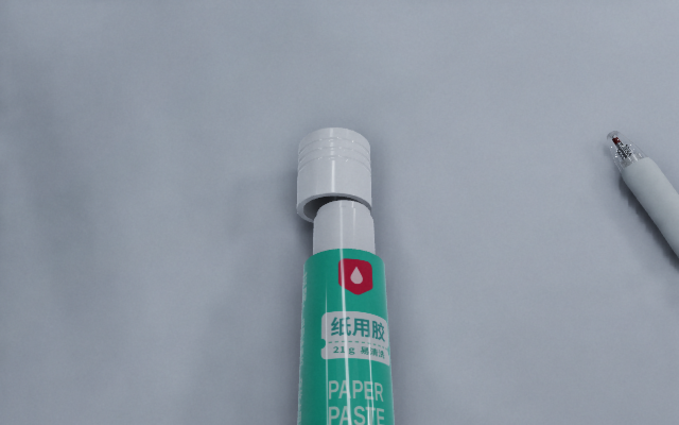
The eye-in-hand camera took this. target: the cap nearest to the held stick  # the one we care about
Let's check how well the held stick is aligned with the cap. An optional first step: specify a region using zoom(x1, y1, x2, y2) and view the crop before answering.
zoom(180, 85, 520, 425)
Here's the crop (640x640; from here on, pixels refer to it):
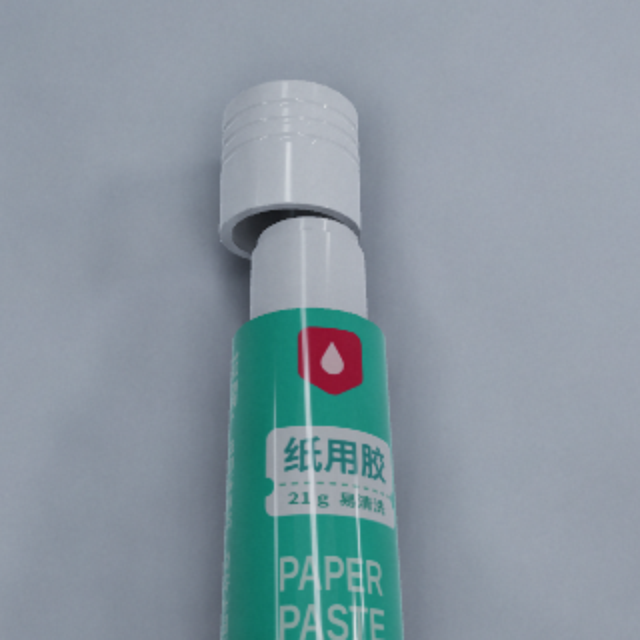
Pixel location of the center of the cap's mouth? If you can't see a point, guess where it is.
[290, 236]
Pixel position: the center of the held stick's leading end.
[307, 244]
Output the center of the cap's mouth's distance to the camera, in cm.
16.0 cm
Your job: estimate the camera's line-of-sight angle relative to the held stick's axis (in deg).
57.4°
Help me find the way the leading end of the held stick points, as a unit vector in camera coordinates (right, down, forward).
[-0.01, -0.84, 0.54]
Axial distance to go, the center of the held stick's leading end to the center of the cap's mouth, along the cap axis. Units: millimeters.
2.5 mm
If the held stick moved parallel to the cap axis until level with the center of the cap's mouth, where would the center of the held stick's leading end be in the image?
[307, 231]
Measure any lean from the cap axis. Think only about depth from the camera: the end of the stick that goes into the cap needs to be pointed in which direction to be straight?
Toward the camera
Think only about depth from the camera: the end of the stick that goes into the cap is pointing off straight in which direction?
Away from the camera
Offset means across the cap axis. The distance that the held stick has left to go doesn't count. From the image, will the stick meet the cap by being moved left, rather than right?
Yes
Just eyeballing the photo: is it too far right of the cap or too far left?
It's too far right.
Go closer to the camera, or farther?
Farther.
